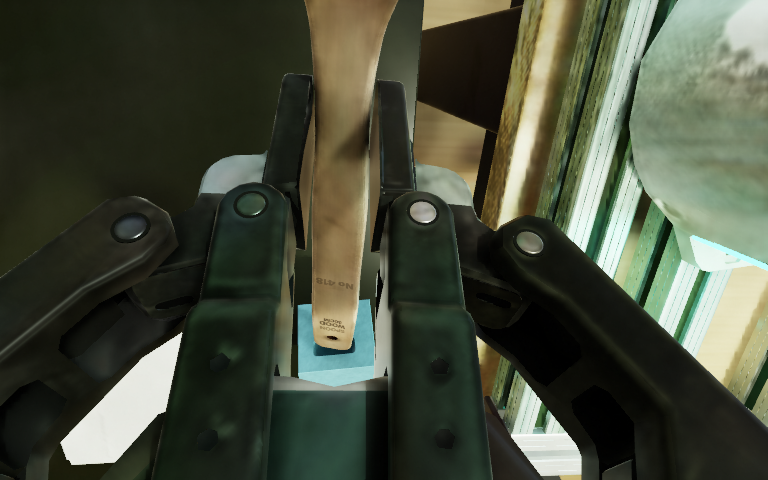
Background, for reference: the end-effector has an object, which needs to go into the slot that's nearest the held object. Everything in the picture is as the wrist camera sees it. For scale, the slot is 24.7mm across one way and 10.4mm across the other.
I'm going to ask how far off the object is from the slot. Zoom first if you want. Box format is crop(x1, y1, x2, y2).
crop(270, 260, 410, 400)
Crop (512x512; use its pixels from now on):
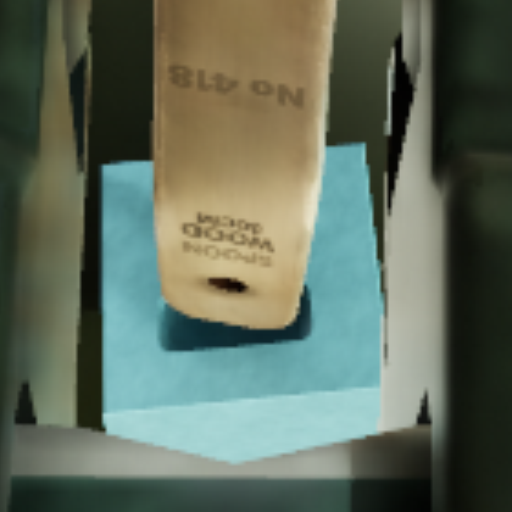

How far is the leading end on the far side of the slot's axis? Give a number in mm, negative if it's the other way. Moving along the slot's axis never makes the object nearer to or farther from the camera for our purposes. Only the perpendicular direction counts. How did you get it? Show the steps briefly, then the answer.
Leading end at (231, 304), slot at (234, 316)
Gap along the axis ≈ 4.2 mm
Pushed straight in, it lands at (232, 315)
Its miss has a component of 1.7 px farther from the camera
Scale that way ≈ 5.76 px/mm
Offset = 1.7 / 5.76 = 0.3 mm
Final answer: 0.3

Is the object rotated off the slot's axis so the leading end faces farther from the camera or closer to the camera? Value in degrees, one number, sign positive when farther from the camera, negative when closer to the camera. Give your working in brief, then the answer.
Leading end at (231, 304)
50 mm back along its center line: (235, 190)
If it were straight, that would be at (215, 145)
The difference has a component of 44.1 px closer to the camera
At about 6.5 px/mm, that's 44.1 / 6.5 = 6.8 mm
Its tail end leans asin(6.8 / 50) = 8° that way, so its leading end points farther from the camera
Final answer: 8

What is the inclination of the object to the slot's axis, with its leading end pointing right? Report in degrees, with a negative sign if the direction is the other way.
-2

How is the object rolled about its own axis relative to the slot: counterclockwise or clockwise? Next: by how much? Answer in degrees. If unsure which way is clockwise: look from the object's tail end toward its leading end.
Clockwise, 15°

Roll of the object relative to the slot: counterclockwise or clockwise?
Clockwise

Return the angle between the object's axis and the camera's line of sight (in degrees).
17°

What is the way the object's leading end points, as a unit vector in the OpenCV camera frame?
[-0.11, 0.50, 0.86]
